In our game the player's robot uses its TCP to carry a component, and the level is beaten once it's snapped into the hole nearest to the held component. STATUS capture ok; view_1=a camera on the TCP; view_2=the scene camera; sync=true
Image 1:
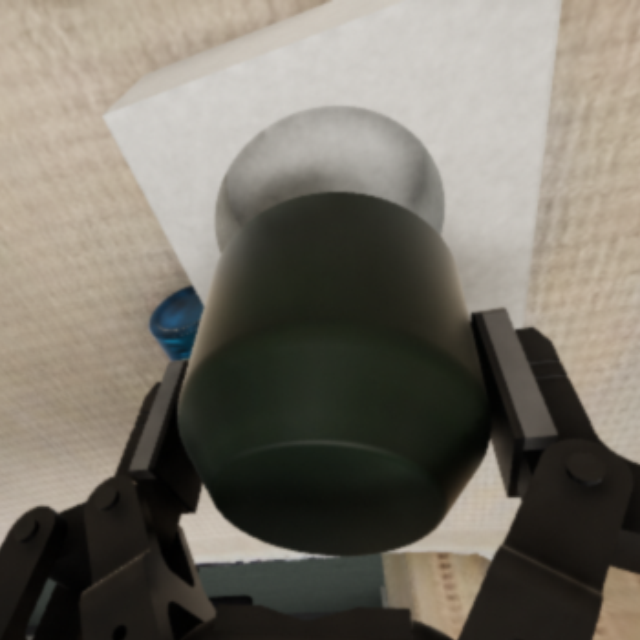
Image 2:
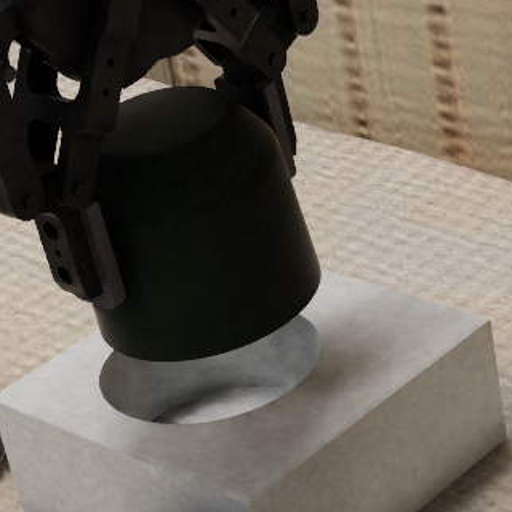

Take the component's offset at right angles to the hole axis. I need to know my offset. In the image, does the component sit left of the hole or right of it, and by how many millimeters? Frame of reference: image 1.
Left of it, 0.9 mm
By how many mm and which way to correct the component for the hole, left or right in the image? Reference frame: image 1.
0.9 mm right
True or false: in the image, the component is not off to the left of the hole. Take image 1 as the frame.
False
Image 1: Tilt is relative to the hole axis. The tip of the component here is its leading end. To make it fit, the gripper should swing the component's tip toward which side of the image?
Left
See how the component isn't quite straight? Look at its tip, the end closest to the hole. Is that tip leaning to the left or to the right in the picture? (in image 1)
Right
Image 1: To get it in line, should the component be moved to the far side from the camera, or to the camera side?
To the camera side, 10.9 mm.
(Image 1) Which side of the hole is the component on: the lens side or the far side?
the far side
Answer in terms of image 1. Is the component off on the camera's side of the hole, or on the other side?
the other side
